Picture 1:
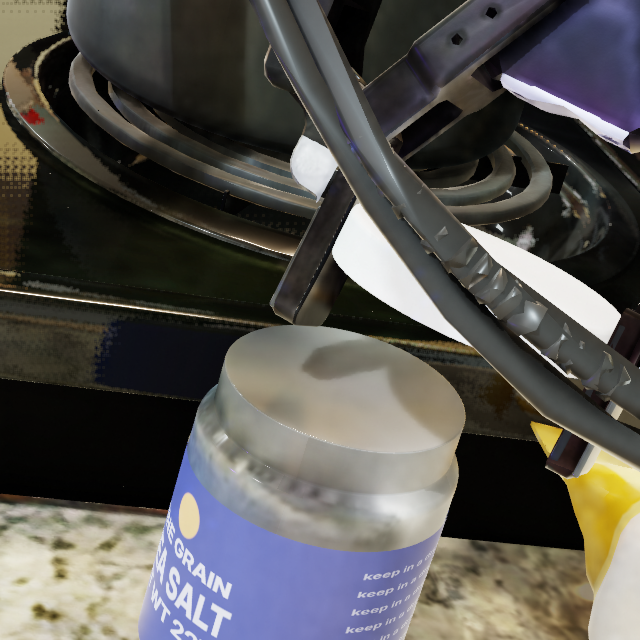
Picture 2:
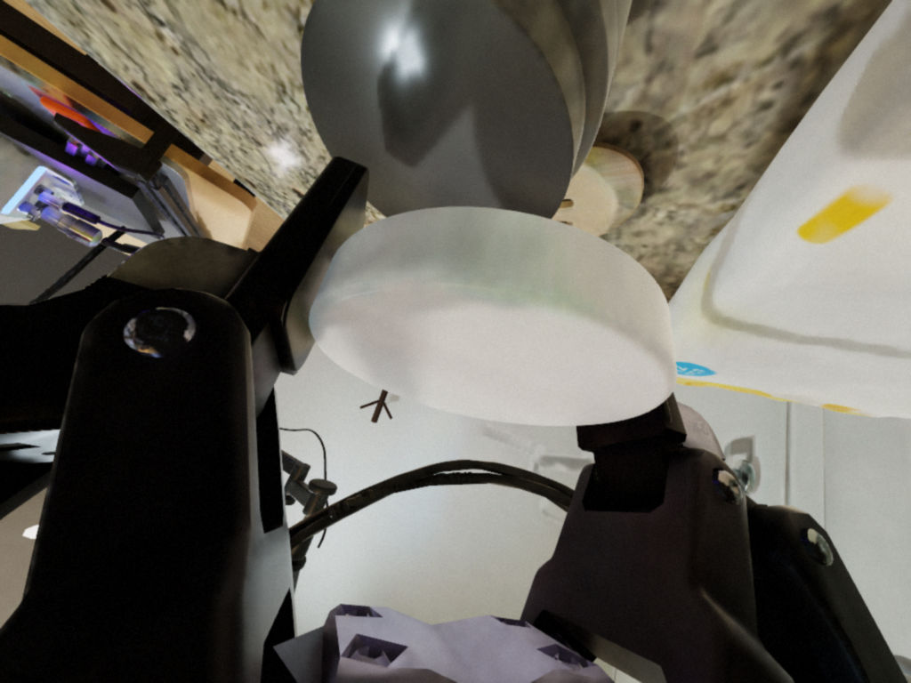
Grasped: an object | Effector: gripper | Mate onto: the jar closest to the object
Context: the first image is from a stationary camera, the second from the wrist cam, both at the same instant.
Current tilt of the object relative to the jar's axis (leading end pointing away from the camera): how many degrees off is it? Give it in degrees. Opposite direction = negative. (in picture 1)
-10
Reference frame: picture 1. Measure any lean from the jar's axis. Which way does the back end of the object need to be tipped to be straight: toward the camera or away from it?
The back end needs to be tipped toward the camera.
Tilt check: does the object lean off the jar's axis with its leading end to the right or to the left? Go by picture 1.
left
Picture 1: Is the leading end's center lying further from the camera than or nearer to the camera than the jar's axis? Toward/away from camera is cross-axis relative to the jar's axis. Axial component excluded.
nearer
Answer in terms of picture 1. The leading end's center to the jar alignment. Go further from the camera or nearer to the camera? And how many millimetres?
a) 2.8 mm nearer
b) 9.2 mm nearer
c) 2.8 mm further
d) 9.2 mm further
d
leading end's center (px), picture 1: [468, 308]
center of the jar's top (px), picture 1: [346, 383]
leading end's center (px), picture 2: [482, 336]
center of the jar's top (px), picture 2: [434, 169]
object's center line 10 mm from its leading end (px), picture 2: [473, 379]
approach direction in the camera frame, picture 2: [0.32, -0.91, 0.25]
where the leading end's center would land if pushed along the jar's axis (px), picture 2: [519, 223]
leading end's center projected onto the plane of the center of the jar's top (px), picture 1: [430, 428]
